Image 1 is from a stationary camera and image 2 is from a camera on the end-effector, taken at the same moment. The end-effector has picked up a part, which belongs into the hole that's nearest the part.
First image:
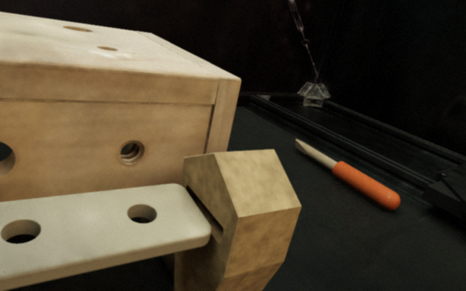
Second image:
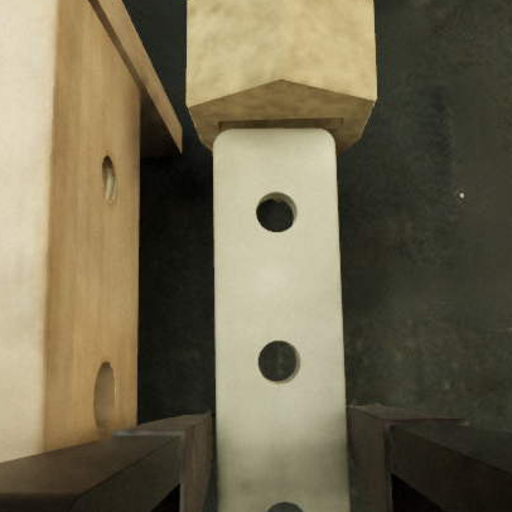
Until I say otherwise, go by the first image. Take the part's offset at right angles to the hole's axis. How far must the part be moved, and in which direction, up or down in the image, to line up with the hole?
0.6 mm down
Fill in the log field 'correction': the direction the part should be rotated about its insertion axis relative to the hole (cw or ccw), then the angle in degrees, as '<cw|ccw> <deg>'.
ccw 6
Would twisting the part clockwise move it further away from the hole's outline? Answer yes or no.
Yes
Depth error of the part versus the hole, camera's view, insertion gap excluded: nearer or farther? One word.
farther
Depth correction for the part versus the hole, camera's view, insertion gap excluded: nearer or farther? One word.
nearer
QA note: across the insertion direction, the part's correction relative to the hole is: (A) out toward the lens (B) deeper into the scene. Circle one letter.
A
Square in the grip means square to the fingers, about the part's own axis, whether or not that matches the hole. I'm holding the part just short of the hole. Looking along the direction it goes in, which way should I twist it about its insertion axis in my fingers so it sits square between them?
Counterclockwise
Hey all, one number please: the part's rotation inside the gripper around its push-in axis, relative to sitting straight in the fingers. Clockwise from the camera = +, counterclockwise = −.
6°
